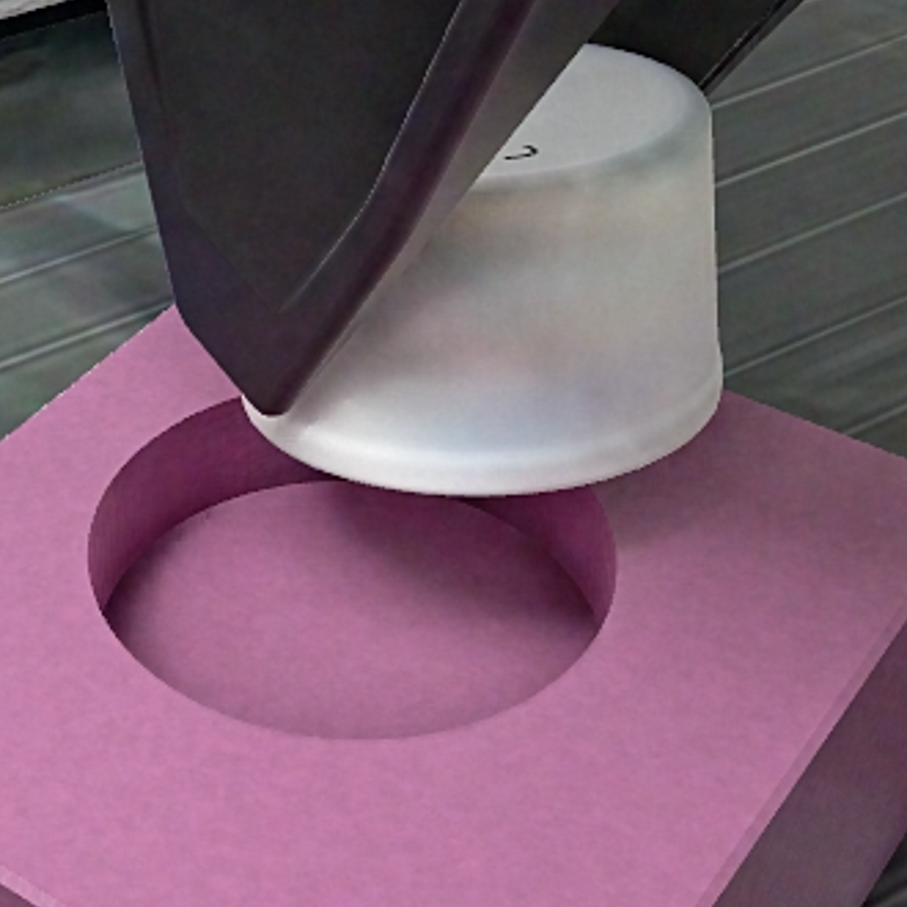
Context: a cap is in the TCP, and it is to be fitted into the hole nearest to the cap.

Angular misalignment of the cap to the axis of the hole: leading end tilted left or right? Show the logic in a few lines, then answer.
Leading end at [477, 382]
10 mm back along its center line: [474, 275]
If it were straight, that would be at [482, 287]
The difference has a component of 8.0 px left
At about 12.04 px/mm, that's 8.0 / 12.04 = 0.7 mm
Its back end leans asin(0.7 / 10) = 4° that way, so its leading end points right
Answer: Right
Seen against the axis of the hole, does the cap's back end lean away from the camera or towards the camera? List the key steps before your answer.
If it were straight, the cap would be seen about 53° from end-on
It's seen about 64° from end-on
Its back end leans 64 - 53 = 11° away from the camera, so its leading end points towards the camera
Answer: Away
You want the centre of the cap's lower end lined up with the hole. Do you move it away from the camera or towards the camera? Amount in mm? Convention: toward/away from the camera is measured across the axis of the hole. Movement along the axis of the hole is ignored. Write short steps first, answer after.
Leading end at [477, 382], hole at [349, 543]
Gap along the axis ≈ 4.8 mm
Pushed straight in, it lands at [475, 426]
Its miss has a component of 122.5 px away from the camera
Scale that way ≈ 7.73 px/mm
Offset = 122.5 / 7.73 = 15.8 mm
Answer: 15.8 mm towards
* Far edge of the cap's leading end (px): [478, 288]
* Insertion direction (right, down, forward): [0.03, 0.85, 0.53]
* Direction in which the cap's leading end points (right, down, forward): [0.08, 0.94, 0.34]
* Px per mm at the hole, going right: 12.3
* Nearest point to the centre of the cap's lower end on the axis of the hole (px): [350, 498]
